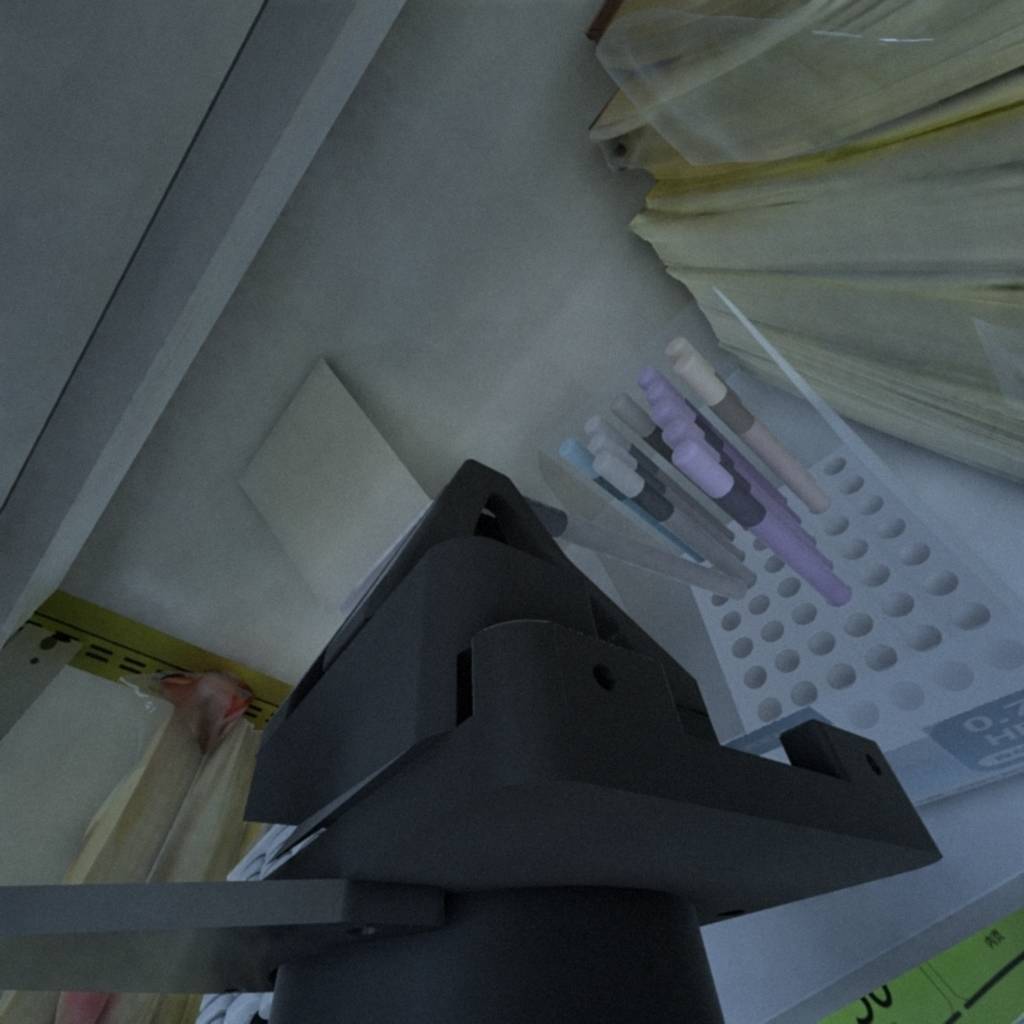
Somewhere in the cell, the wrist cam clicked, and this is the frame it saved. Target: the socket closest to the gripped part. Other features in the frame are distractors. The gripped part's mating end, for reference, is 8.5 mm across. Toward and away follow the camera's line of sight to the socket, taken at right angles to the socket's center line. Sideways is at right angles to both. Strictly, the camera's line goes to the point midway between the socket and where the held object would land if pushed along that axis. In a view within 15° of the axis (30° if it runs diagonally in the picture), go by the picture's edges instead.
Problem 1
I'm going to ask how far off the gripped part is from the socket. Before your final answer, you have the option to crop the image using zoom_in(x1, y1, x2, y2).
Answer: zoom_in(680, 520, 800, 640)
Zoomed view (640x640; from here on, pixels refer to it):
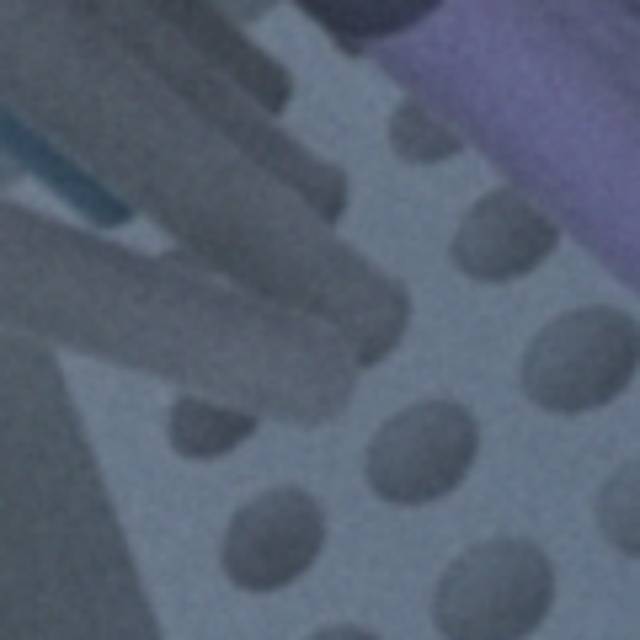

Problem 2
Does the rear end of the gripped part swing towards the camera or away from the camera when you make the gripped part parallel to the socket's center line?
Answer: Away

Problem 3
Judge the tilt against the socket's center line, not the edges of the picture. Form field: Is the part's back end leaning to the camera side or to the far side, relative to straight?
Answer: The back end leans 10° to the camera side.

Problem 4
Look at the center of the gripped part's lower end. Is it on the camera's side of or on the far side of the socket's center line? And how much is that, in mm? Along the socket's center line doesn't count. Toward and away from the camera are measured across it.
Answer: 2.3 mm to the far side

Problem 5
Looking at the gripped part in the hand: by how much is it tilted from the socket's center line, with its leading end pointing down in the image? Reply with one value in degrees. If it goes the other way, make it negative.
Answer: -11
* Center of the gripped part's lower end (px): [314, 378]
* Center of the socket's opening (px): [418, 448]
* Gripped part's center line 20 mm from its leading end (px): [158, 320]
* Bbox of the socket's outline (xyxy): [360, 392, 478, 505]
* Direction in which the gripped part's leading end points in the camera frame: [0.80, 0.29, 0.53]
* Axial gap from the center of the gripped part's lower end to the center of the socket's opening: 10.8 mm
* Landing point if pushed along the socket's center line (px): [392, 440]
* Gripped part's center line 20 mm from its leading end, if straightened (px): [159, 255]
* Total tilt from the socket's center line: 15°
